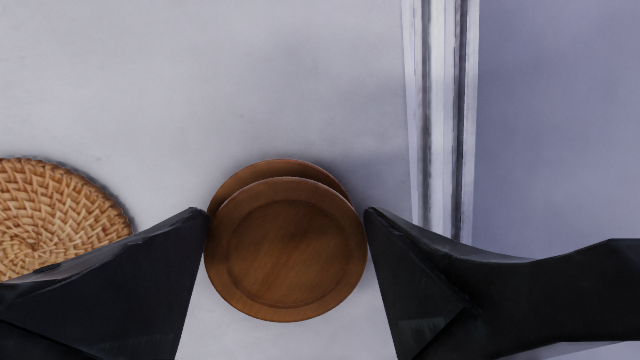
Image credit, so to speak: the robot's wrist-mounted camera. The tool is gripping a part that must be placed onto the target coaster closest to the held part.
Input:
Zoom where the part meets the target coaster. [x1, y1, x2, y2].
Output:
[140, 20, 480, 360]
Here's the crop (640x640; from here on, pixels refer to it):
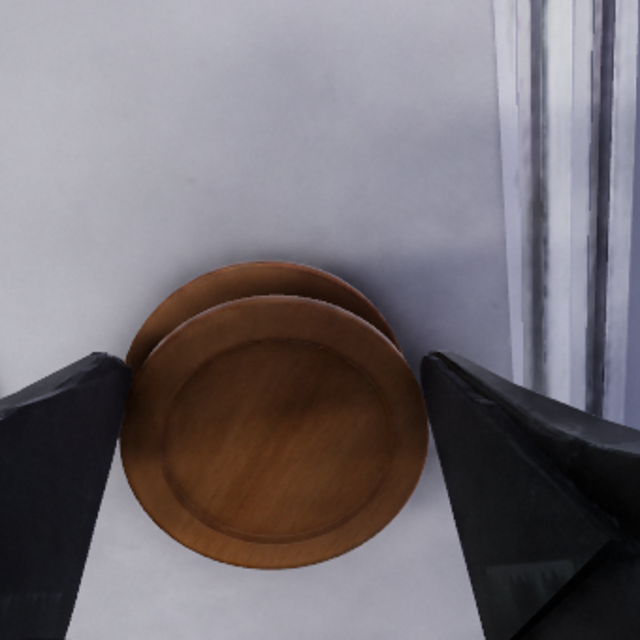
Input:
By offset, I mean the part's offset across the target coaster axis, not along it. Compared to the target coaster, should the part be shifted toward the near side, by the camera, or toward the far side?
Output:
Toward the near side, 6 mm.
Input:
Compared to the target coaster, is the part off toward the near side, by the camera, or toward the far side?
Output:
Toward the far side, 6 mm.
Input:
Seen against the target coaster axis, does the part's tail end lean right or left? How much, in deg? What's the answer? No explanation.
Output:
0°
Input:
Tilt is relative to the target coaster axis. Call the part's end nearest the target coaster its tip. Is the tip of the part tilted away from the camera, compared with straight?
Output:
No
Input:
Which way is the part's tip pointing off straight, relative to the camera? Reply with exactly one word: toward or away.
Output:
toward
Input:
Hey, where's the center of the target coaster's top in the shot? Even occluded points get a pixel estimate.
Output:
(268, 405)
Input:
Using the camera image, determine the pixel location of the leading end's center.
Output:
(279, 434)
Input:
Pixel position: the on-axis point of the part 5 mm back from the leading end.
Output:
(279, 443)
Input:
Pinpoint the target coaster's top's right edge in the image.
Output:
(410, 408)
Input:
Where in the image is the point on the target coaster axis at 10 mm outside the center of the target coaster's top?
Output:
(267, 420)
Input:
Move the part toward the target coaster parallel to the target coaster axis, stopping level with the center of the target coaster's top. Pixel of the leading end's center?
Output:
(279, 423)
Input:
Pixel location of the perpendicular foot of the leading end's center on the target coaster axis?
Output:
(267, 415)
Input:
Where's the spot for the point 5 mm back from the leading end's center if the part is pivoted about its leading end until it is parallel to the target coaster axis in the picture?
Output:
(278, 443)
